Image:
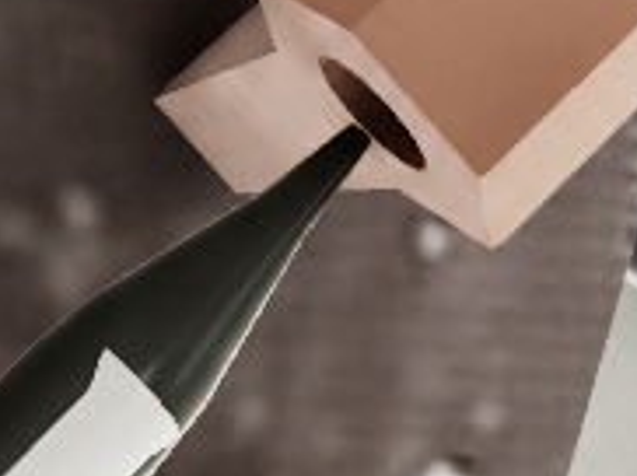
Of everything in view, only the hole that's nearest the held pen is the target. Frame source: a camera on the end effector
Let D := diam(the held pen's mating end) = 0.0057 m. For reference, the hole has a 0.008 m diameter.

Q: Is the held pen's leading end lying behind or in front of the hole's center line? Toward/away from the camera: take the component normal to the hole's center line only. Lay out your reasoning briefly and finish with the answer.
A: Leading end at [360, 133], hole at [371, 113]
Gap along the axis ≈ 0.8 mm
Pushed straight in, it lands at [370, 124]
Its miss has a component of 8.0 px away from the viewer
Scale that way ≈ 4.13 px/mm
Offset = 8.0 / 4.13 = 1.9 mm
Final answer: Behind
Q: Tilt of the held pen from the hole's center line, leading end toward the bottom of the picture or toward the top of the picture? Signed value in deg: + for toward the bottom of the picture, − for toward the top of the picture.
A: -2
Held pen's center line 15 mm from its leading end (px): [162, 336]
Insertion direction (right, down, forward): [0.71, -0.64, 0.29]
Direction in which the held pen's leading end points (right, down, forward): [0.67, -0.64, 0.37]
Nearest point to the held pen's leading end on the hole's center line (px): [361, 123]
